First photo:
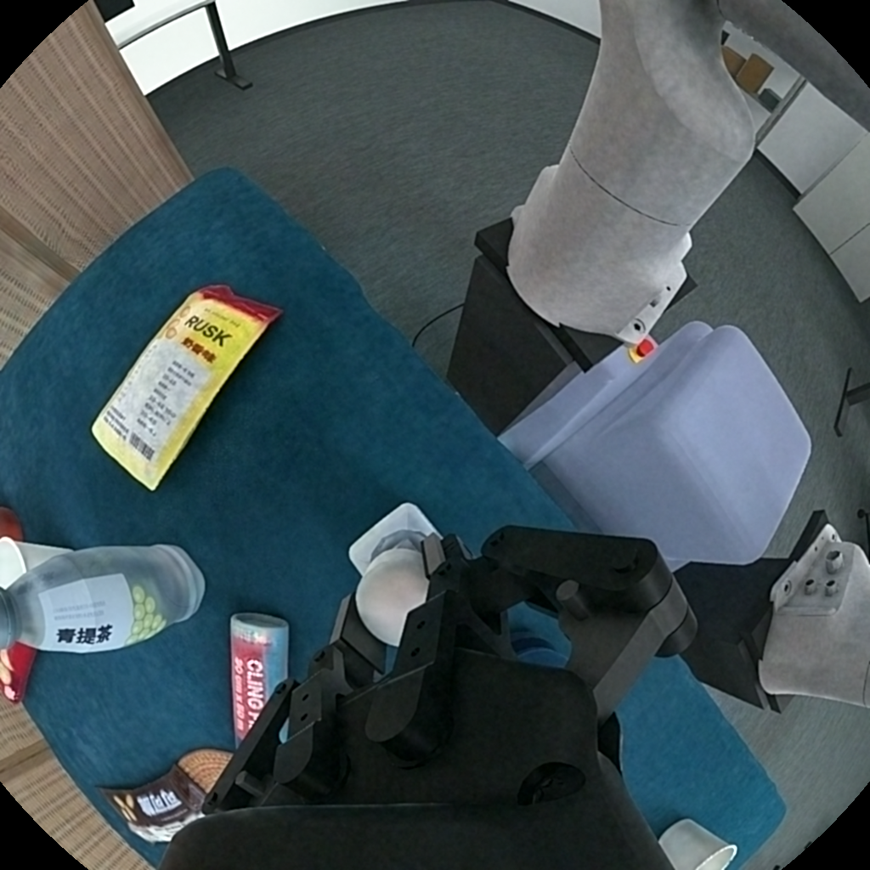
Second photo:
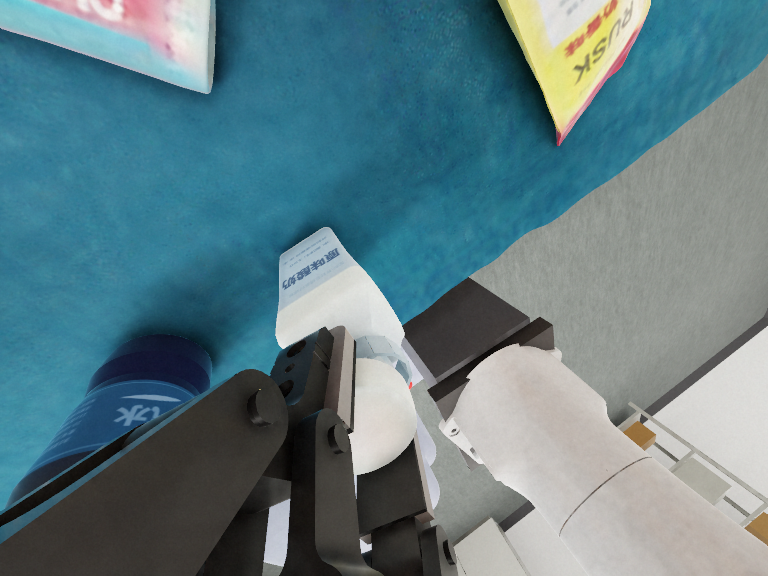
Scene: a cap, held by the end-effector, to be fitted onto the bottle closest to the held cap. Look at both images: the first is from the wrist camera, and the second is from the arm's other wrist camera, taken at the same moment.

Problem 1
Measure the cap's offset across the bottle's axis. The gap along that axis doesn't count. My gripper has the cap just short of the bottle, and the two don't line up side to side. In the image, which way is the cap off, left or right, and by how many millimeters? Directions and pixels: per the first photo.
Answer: Left, 0.9 mm
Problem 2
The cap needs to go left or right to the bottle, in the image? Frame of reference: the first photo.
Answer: Right
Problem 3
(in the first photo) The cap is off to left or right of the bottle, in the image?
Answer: Left
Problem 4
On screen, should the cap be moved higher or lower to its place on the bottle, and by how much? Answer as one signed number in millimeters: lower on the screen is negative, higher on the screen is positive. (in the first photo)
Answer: +9.1 mm
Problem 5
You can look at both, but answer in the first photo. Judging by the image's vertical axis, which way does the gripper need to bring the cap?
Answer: Up
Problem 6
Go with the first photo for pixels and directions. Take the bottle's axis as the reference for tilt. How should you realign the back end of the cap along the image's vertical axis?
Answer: Tilt it up
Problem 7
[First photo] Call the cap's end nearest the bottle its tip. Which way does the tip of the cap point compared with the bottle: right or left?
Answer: Right
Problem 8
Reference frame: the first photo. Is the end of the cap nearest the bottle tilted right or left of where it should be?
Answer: right
